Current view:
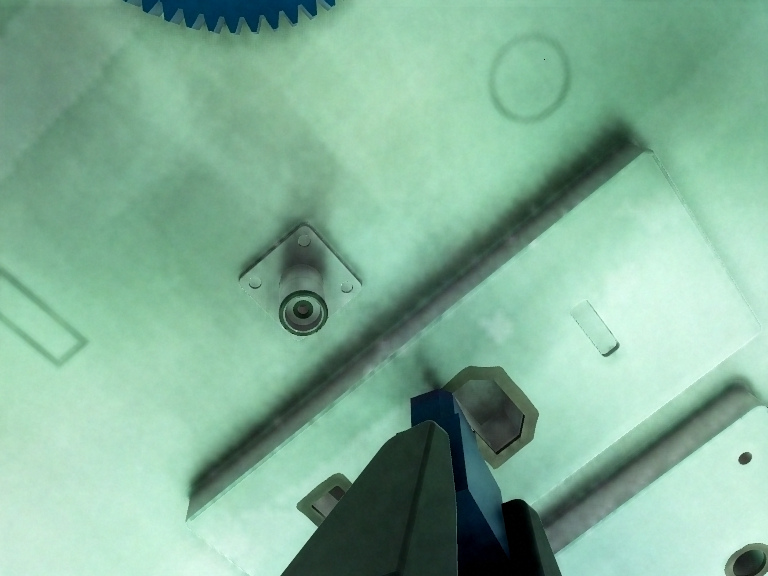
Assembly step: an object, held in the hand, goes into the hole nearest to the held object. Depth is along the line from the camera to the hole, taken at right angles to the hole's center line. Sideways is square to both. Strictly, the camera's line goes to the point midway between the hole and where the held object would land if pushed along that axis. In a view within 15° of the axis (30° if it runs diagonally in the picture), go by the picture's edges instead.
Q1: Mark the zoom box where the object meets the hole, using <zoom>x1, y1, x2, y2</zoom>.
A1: <zoom>280, 250, 600, 570</zoom>
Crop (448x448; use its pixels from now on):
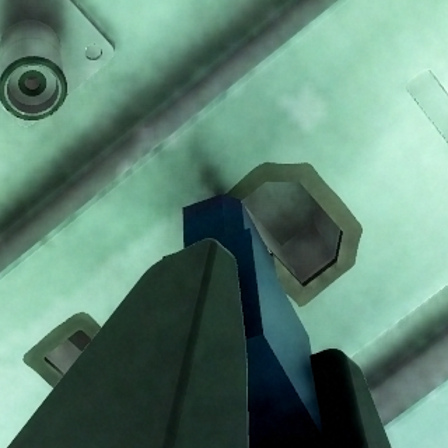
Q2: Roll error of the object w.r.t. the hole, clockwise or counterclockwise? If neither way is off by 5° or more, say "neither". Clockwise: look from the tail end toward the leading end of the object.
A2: clockwise
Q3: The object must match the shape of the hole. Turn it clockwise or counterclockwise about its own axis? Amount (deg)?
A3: 11.3° counterclockwise
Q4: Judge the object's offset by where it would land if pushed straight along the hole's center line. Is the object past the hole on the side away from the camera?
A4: No
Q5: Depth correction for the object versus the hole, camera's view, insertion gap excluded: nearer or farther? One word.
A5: farther
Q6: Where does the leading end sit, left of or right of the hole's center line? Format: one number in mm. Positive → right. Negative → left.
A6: -8.8
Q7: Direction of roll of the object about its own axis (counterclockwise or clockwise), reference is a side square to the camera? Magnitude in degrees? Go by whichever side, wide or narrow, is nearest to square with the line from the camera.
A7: 18.1° counterclockwise
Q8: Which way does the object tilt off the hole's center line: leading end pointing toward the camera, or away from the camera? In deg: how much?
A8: 6.8° toward
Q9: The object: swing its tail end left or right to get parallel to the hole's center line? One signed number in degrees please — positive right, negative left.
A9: 13.2
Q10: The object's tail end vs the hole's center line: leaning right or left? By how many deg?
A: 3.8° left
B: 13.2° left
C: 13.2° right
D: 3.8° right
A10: B
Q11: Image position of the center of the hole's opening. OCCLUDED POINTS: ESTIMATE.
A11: [295, 229]
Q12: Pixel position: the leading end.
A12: [232, 240]
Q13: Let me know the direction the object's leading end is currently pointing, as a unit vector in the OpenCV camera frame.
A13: [0.01, -0.52, 0.85]
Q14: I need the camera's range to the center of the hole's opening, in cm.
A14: 13.5 cm
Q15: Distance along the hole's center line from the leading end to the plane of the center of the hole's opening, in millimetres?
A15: 5.6 mm
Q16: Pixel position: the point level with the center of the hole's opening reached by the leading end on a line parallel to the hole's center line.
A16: [223, 219]
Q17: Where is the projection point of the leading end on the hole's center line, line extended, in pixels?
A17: [307, 249]
